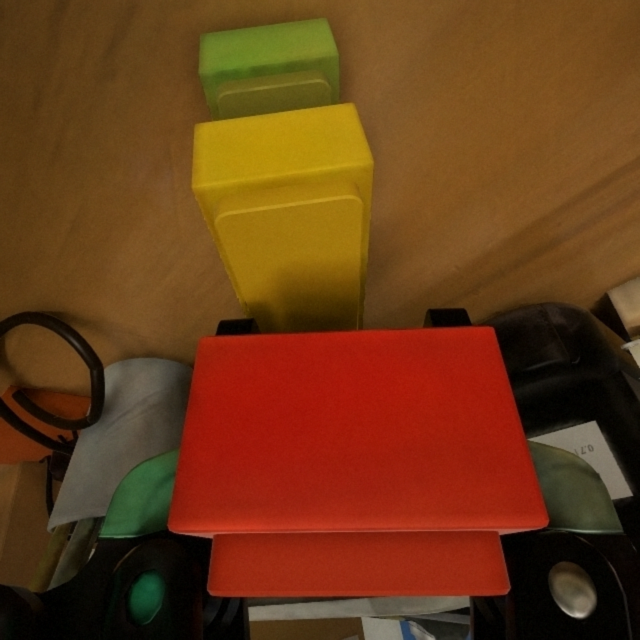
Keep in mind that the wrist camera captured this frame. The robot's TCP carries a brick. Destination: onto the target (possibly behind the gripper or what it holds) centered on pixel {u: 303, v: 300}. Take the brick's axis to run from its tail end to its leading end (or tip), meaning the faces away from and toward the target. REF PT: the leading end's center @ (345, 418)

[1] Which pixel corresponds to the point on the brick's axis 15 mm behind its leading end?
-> (349, 513)

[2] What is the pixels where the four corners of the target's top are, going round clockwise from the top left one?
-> (207, 215), (366, 192), (357, 349), (267, 362)

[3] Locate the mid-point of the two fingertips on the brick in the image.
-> (341, 335)

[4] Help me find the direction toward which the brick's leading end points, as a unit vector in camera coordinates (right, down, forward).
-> [-0.01, -0.85, 0.52]

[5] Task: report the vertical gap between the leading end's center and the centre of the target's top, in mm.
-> 31 mm

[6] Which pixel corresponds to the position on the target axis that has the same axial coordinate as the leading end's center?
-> (321, 433)

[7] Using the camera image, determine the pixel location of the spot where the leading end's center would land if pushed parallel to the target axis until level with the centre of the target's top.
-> (321, 279)

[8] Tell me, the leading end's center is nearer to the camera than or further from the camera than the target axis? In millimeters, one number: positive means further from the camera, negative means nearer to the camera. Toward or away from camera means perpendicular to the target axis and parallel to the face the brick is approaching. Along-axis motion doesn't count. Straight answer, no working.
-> -7

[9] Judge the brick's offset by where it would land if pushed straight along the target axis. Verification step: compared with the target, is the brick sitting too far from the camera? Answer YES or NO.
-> NO

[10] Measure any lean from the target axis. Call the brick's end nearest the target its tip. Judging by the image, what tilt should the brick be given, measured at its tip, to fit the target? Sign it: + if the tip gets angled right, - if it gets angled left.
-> -7°
